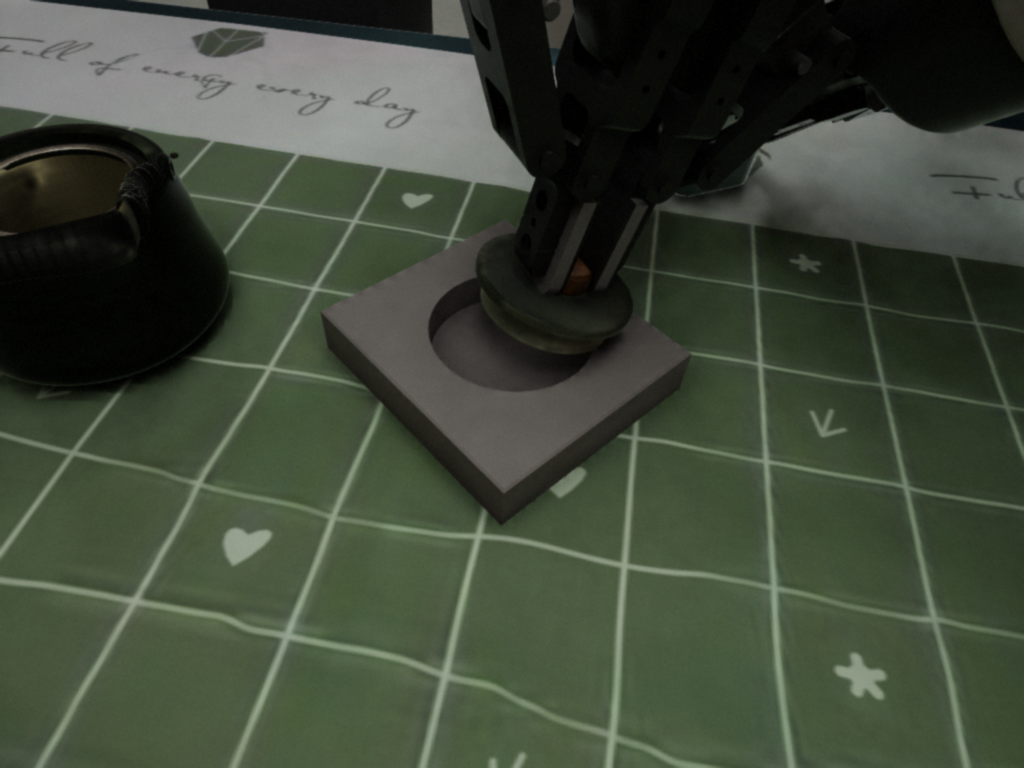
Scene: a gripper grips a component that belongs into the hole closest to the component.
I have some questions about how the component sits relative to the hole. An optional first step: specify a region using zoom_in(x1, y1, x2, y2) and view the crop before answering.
zoom_in(400, 150, 780, 530)
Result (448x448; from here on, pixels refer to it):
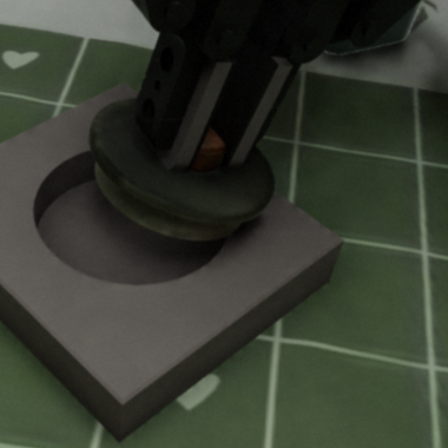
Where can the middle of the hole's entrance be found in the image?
(132, 209)
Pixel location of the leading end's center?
(170, 188)
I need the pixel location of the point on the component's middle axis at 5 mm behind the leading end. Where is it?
(175, 176)
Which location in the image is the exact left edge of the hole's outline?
(34, 199)
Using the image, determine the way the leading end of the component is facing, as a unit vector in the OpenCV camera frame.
[-0.30, 0.71, 0.64]
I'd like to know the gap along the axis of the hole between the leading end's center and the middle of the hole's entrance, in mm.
7.6 mm
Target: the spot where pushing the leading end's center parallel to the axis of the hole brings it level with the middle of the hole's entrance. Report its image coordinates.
(167, 206)
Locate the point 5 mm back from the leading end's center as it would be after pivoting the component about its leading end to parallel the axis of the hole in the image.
(171, 176)
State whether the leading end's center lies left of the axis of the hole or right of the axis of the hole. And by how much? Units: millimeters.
right, 11.0 mm
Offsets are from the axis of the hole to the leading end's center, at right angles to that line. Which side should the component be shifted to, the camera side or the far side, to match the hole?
The camera side, 3.0 mm.
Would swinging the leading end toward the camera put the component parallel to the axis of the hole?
no
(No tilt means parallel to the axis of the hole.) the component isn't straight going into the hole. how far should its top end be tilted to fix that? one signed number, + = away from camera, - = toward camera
-8°
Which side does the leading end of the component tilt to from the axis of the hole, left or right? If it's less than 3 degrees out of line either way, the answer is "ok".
left
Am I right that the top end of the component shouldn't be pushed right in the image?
Yes
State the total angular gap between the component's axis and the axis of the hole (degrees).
16 degrees
